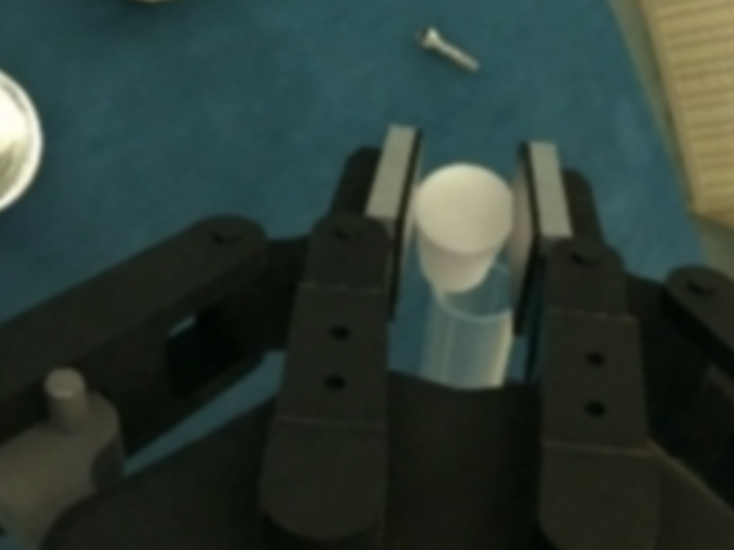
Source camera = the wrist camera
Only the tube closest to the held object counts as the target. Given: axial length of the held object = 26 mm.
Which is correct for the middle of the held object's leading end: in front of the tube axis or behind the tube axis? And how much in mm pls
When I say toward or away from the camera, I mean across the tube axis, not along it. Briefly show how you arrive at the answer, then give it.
Leading end at (453, 263), tube at (478, 287)
Gap along the axis ≈ 6.1 mm
Pushed straight in, it lands at (450, 282)
Its miss has a component of 0.7 px away from the viewer
Scale that way ≈ 2.89 px/mm
Offset = 0.7 / 2.89 = 0.2 mm
So: 0.2 mm behind
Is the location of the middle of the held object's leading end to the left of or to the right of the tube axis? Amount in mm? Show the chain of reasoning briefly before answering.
Leading end at (453, 263), tube at (478, 287)
Gap along the axis ≈ 6.1 mm
Pushed straight in, it lands at (450, 282)
Its miss has a component of 27.6 px to the left
Scale that way ≈ 4.35 px/mm
Offset = 27.6 / 4.35 = 6.3 mm
So: 6.3 mm left
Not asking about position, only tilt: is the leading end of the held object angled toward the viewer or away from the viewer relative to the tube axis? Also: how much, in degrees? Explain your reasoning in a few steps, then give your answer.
If it were straight, the held object would be seen about 49° from end-on
It's seen about 27° from end-on
Its tail end leans 49 - 27 = 22° toward the viewer, so its leading end points away from the viewer
So: 22° away
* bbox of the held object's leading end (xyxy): [419, 233, 487, 293]
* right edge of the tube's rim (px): (518, 292)
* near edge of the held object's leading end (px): (448, 292)
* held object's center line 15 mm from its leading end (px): (460, 232)
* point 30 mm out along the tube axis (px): (495, 184)
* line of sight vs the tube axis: 47°
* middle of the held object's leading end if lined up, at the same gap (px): (481, 267)
